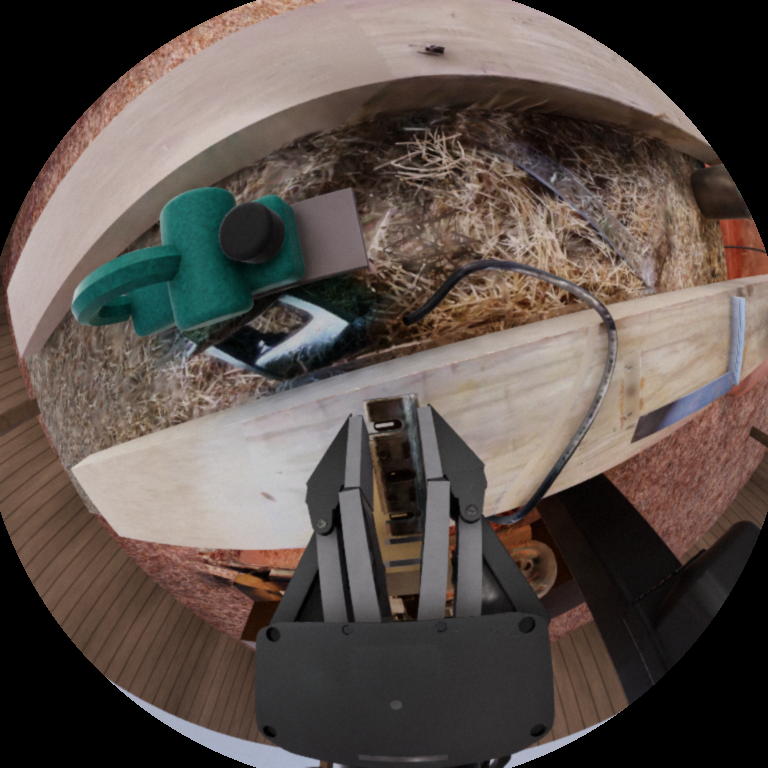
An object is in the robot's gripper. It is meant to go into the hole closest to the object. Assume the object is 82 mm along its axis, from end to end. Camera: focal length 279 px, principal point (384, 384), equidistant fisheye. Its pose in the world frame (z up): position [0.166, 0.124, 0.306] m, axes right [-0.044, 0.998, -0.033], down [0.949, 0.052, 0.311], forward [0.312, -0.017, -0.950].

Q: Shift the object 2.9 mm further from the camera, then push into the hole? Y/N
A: No. Swing the object's tail end 10° nearer to the camera, pivoting on its leading end. Then make that move, and push it straight in.
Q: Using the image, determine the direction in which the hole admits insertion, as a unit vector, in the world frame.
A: [0.98, 0.20, 0.00]
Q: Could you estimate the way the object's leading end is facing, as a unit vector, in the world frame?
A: [0.96, 0.20, 0.17]
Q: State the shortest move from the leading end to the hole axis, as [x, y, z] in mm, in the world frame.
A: [0.0, 0.0, -2.9]
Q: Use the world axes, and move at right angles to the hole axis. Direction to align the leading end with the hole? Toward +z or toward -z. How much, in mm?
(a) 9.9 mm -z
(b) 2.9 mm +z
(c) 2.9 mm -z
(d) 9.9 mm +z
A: c
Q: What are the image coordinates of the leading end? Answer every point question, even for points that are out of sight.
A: (411, 533)
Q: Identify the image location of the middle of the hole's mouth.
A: (412, 539)
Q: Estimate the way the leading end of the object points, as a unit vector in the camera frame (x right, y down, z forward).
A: [0.15, 0.98, 0.13]
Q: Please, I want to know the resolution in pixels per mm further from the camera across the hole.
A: 1.2
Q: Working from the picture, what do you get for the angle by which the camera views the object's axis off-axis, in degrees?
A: 51
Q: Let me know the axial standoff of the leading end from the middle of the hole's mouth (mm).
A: 8.8
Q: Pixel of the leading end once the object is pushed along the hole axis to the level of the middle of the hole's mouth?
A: (412, 543)
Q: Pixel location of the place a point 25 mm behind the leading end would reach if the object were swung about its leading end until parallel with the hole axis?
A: (406, 503)
